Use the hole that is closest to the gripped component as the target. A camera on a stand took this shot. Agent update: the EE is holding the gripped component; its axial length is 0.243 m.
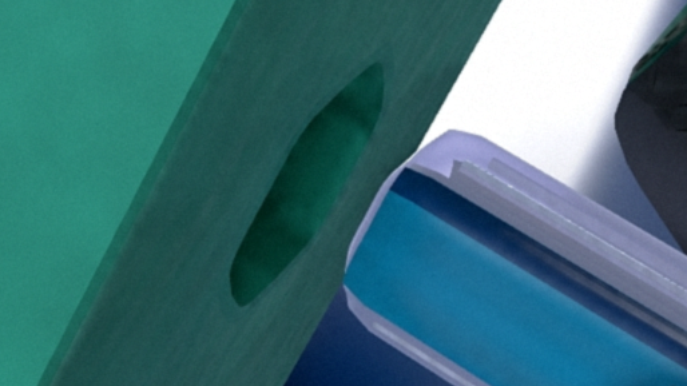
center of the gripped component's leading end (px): (385, 210)
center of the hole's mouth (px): (309, 186)
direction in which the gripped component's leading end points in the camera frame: [-0.81, -0.52, 0.28]
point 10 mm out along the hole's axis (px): (393, 238)
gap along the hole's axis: 0.72 cm
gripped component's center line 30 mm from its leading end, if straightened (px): (641, 368)
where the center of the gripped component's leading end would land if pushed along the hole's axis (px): (326, 174)
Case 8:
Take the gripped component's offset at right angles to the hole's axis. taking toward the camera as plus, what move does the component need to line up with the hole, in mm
+3.8 mm
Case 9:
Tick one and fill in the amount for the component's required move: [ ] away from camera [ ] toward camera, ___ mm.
Toward camera, 3.8 mm
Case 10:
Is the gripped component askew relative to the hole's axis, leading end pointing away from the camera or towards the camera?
away
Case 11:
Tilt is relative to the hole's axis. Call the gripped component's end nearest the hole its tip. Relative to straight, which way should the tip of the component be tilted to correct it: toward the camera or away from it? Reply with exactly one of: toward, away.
toward
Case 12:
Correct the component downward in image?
Yes
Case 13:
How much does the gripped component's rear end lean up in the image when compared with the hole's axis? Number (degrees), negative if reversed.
0
